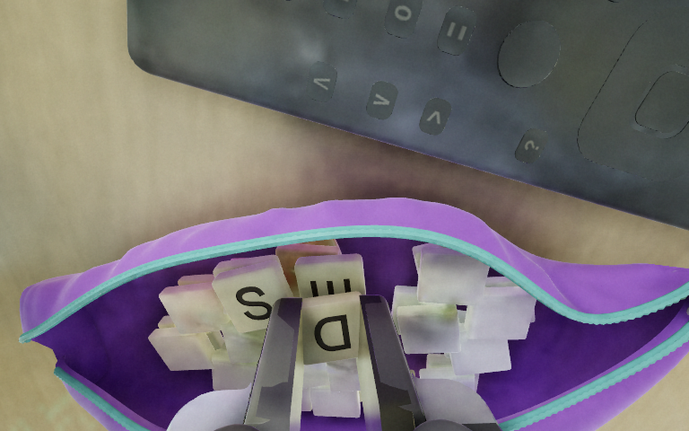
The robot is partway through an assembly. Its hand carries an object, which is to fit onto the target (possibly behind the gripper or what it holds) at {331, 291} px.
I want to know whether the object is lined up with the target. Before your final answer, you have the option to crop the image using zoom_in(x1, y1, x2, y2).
zoom_in(260, 230, 410, 380)
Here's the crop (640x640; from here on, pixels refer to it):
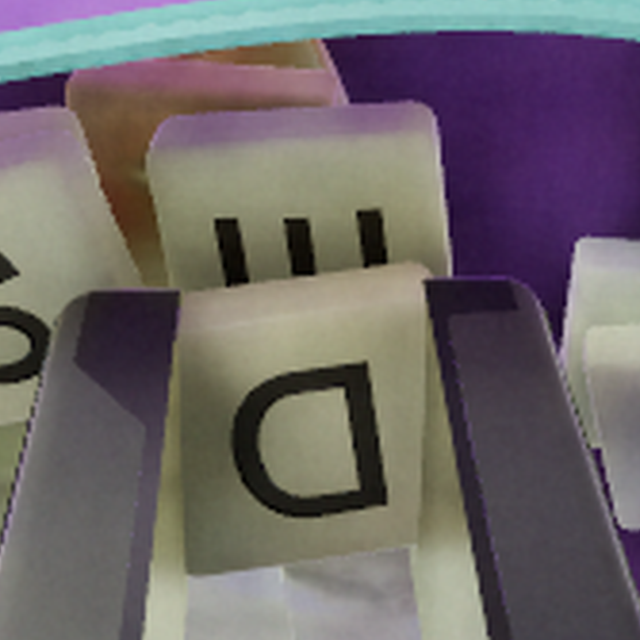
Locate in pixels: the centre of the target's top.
(303, 265)
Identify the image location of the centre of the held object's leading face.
(302, 398)
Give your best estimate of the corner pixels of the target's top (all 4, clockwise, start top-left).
(137, 150), (435, 133), (459, 372), (185, 382)
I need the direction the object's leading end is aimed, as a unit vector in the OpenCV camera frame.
[-0.06, -0.32, 0.95]
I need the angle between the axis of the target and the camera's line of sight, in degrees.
38°
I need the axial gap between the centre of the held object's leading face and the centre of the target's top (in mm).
4.1 mm
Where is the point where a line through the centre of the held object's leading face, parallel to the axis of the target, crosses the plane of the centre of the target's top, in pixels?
(308, 354)
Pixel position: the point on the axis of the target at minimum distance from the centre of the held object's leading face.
(296, 306)
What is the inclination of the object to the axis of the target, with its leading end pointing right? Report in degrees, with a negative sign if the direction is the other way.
-7
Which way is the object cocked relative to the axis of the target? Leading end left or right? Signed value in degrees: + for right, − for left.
-7
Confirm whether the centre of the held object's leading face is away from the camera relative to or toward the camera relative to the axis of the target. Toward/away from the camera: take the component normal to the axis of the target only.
away
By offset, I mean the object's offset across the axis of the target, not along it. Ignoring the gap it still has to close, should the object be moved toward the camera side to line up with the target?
Yes
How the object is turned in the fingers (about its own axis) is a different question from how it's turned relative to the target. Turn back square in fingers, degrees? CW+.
+8°
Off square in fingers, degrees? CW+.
-8°
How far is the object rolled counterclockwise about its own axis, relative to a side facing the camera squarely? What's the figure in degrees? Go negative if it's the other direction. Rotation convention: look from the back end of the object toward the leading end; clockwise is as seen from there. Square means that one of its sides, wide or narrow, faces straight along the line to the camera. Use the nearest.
6
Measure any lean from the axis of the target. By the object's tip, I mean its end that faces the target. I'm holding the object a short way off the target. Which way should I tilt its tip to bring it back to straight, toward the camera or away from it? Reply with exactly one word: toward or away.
toward
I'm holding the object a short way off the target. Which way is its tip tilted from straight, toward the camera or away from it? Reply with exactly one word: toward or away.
away
